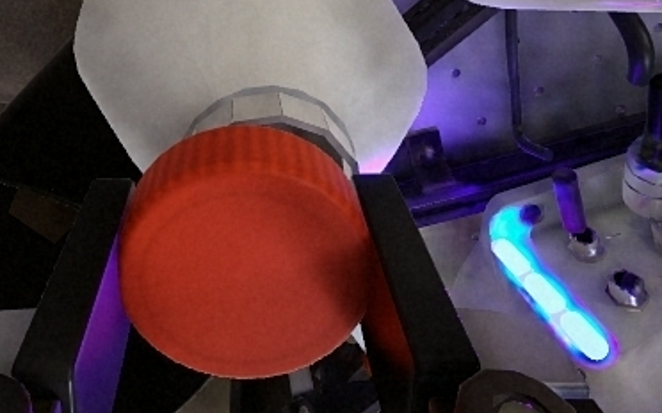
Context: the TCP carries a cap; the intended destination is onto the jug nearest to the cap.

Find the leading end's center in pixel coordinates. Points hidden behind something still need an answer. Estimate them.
[244, 223]
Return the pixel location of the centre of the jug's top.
[271, 199]
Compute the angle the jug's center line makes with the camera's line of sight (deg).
37
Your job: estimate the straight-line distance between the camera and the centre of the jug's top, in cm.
10.4 cm
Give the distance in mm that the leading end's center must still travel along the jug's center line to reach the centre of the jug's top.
5.8 mm
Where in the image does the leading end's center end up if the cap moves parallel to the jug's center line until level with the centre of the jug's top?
[243, 202]
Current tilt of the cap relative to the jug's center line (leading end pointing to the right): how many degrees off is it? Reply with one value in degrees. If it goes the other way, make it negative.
+1
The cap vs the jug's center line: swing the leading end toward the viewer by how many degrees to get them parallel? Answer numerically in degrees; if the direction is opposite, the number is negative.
0
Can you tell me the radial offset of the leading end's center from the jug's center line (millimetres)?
5.2
